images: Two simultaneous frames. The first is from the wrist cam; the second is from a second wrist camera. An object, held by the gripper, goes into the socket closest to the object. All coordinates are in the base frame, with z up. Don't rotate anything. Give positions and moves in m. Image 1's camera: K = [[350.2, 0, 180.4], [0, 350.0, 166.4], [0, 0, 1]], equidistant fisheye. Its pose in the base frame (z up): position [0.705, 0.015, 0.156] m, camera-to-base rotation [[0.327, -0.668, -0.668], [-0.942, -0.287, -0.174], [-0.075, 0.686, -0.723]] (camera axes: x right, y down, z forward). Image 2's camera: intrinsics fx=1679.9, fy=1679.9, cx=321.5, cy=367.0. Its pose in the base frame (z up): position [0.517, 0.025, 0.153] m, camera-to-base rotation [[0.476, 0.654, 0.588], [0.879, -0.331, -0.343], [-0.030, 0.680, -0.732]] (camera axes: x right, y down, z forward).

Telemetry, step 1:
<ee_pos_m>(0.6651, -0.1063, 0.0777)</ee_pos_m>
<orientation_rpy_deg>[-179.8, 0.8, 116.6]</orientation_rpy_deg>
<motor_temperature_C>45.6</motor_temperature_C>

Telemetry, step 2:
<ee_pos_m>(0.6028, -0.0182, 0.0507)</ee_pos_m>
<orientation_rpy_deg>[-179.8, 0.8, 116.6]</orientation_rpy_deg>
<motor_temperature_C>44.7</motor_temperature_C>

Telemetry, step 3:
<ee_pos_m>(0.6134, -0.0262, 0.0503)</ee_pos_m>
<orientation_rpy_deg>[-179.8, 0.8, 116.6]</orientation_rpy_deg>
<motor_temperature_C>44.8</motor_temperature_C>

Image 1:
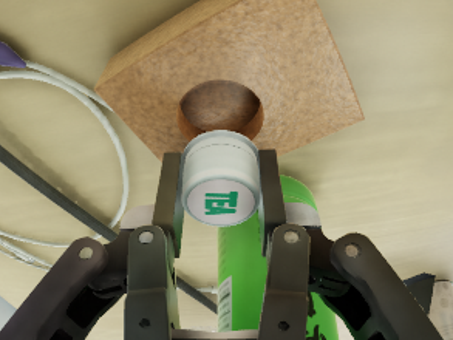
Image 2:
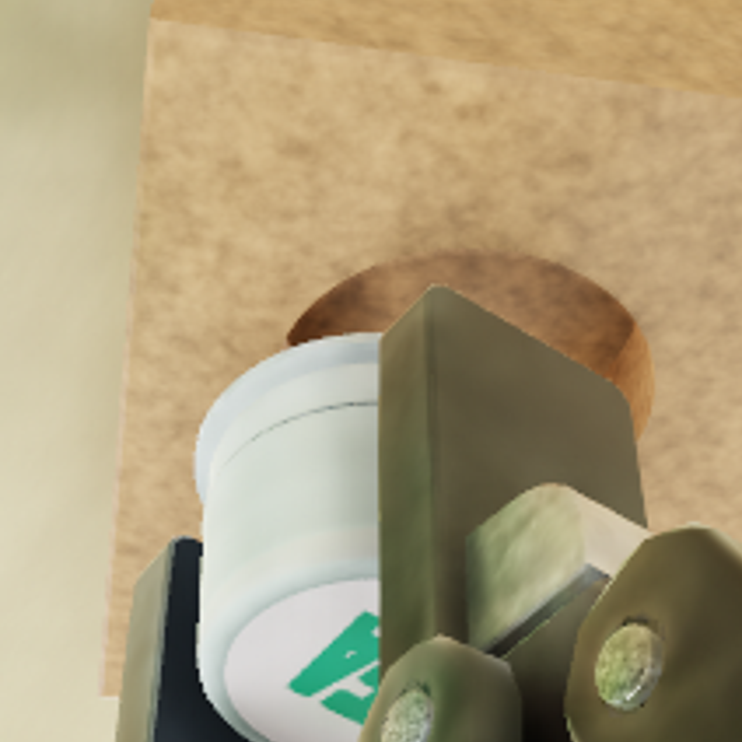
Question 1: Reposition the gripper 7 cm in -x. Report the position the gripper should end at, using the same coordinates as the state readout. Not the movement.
(0.5434, -0.0262, 0.0503)
